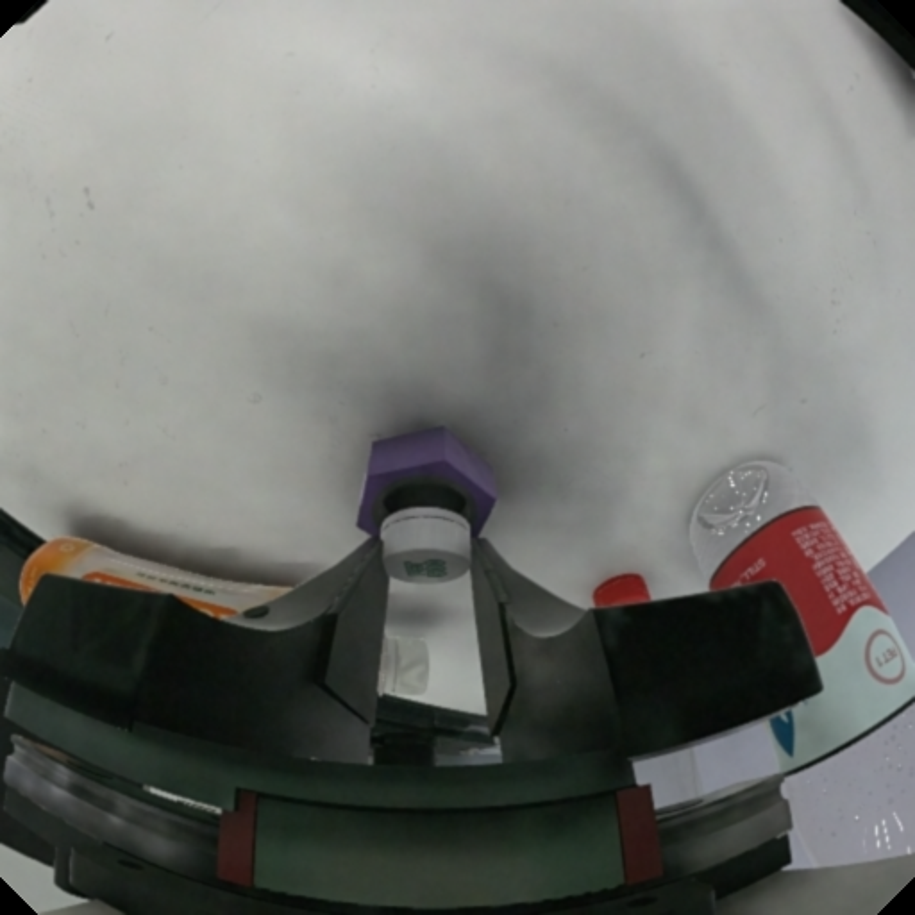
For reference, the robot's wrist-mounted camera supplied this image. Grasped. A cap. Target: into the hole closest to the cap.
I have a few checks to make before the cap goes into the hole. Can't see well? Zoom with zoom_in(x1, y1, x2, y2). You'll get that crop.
zoom_in(320, 420, 510, 610)
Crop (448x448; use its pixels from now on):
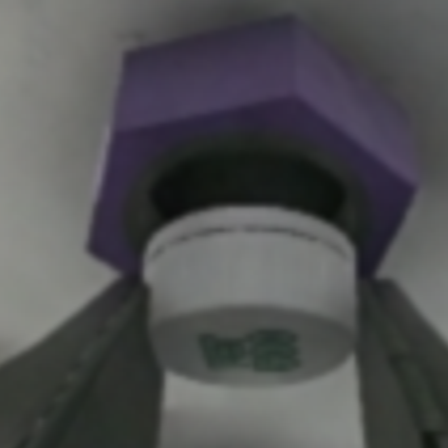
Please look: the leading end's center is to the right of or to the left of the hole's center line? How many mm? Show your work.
Leading end at [250, 260], hole at [247, 224]
Gap along the axis ≈ 4.1 mm
Pushed straight in, it lands at [250, 239]
Its miss has a component of 2.4 px right
Scale that way ≈ 6.8 px/mm
Offset = 2.4 / 6.8 = 0.4 mm
=> 0.4 mm right
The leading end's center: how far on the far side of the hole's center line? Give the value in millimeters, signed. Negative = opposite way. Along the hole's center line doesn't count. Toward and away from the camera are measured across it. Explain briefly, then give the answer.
Leading end at [250, 260], hole at [247, 224]
Gap along the axis ≈ 4.1 mm
Pushed straight in, it lands at [250, 239]
Its miss has a component of 15.2 px to the far side
Scale that way ≈ 4.64 px/mm
Offset = 15.2 / 4.64 = 3.3 mm
=> 3.3
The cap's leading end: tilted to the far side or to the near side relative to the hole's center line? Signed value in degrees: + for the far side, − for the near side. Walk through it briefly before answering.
If it were straight, the cap would be seen about 49° from end-on
It's seen about 61° from end-on
Its tail end leans 61 - 49 = 12° to the far side, so its leading end points to the near side
=> -12
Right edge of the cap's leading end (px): [353, 260]
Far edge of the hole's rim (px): [247, 292]
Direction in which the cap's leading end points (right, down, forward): [-0.03, -0.79, 0.62]
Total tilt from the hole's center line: 13 deg
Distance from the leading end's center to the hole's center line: 3.3 mm
